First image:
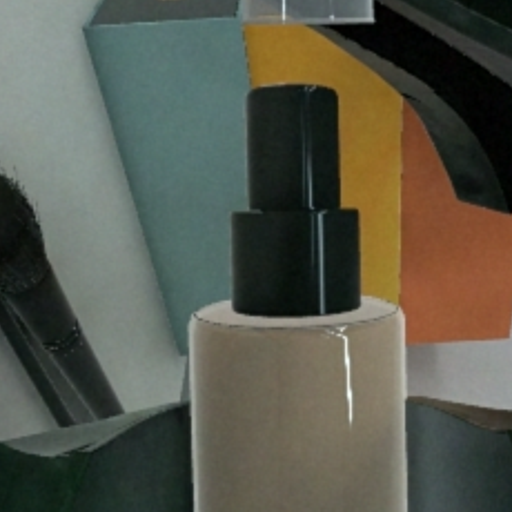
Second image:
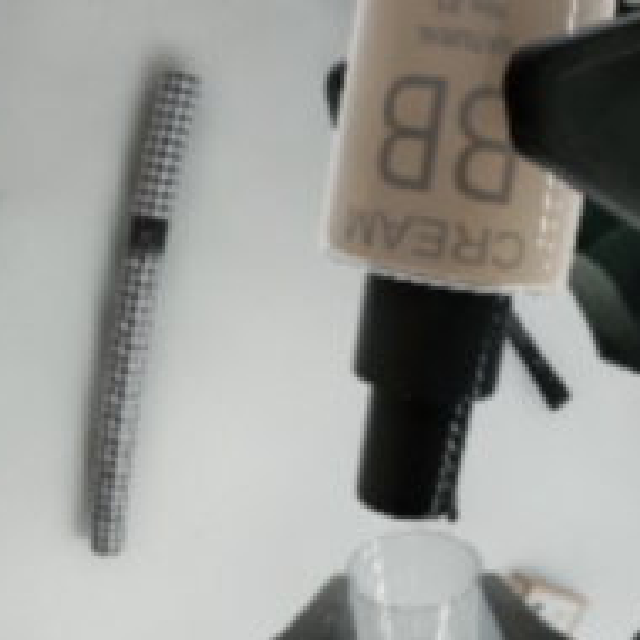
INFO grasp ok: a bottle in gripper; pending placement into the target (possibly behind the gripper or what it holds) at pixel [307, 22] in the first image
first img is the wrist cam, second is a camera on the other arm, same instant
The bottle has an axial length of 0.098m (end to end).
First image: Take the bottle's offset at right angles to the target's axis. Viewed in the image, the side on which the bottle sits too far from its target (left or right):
Left

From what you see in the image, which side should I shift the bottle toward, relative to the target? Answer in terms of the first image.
The right

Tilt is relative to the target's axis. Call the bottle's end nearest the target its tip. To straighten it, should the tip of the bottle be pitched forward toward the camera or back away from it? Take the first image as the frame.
The tip should be pitched forward toward the camera.
